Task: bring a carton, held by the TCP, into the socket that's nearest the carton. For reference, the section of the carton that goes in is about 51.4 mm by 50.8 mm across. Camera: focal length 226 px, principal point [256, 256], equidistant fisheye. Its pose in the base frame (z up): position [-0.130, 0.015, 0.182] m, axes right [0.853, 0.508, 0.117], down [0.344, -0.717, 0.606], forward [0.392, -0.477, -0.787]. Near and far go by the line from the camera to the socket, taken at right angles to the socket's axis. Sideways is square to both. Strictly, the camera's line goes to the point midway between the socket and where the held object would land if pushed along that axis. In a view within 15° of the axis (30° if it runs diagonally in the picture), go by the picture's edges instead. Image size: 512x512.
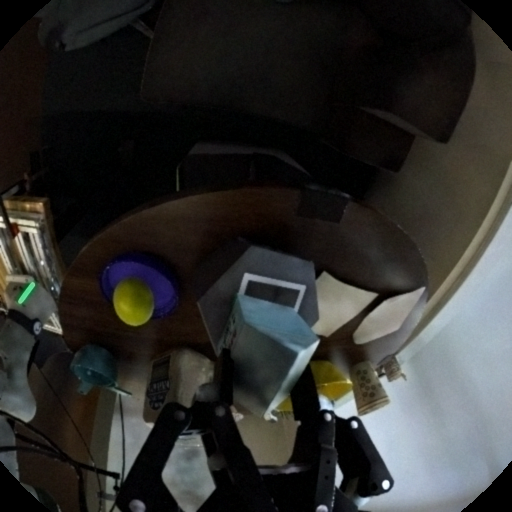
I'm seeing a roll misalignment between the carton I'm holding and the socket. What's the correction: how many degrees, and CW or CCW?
3° CCW
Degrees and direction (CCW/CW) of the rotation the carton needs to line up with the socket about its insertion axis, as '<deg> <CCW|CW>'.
3 CCW
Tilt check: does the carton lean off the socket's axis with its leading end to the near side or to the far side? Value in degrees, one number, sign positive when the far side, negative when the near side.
8
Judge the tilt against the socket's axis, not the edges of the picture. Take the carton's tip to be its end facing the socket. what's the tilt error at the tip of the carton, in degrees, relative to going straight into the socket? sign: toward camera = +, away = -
-8°
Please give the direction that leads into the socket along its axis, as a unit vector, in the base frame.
[0.00, -0.48, -0.88]
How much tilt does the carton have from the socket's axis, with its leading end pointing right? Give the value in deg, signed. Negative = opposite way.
8
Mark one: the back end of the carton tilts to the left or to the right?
left
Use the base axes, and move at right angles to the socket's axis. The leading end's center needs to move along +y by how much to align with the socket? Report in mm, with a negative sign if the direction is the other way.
11
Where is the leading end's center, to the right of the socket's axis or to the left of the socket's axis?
left
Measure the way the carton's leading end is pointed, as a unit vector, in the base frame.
[0.18, -0.43, -0.88]
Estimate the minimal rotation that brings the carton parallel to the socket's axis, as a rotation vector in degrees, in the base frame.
[-3, 9, -5]
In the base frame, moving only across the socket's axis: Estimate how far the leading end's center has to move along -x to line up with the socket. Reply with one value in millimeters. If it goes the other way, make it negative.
-9
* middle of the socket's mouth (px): [266, 313]
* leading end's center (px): [255, 327]
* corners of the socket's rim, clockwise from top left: [247, 279], [300, 290], [282, 341], [231, 336]
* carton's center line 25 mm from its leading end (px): [260, 343]
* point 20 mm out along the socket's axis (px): [276, 323]
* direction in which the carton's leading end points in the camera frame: [-0.17, -0.16, 0.97]
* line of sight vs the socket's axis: 34°
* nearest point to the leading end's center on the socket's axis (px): [270, 316]
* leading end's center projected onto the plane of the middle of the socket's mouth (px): [252, 324]
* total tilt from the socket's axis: 11°
